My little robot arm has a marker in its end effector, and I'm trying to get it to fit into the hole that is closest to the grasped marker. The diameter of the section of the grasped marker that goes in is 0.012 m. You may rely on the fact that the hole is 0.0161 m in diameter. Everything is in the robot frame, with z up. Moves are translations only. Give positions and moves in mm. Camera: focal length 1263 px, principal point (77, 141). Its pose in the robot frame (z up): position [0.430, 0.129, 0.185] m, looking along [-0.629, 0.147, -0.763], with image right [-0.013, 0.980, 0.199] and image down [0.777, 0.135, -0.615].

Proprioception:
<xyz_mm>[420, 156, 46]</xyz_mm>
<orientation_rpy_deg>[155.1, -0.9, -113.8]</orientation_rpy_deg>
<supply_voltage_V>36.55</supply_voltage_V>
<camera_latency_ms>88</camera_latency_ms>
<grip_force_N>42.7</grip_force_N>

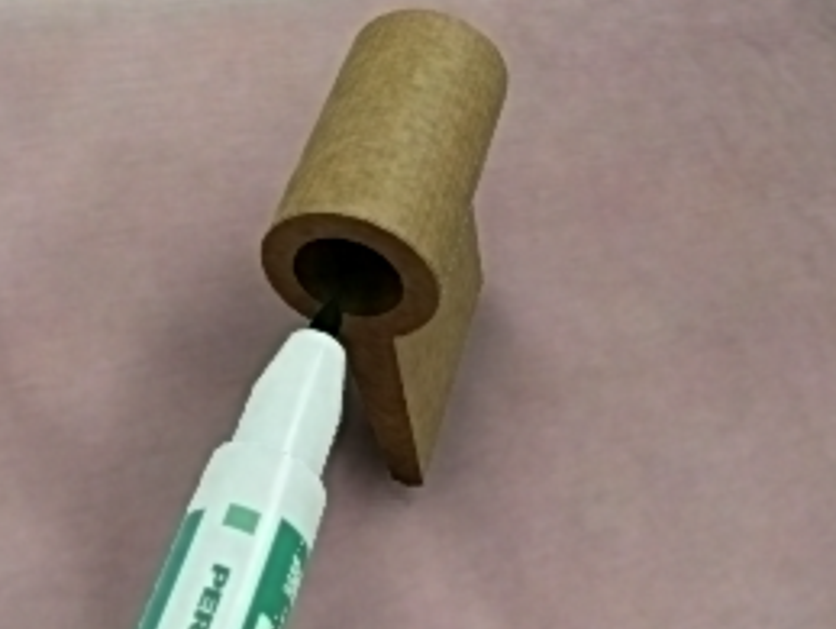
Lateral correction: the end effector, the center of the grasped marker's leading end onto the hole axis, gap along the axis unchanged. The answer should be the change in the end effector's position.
[0, 0, 3]
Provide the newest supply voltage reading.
36.55 V
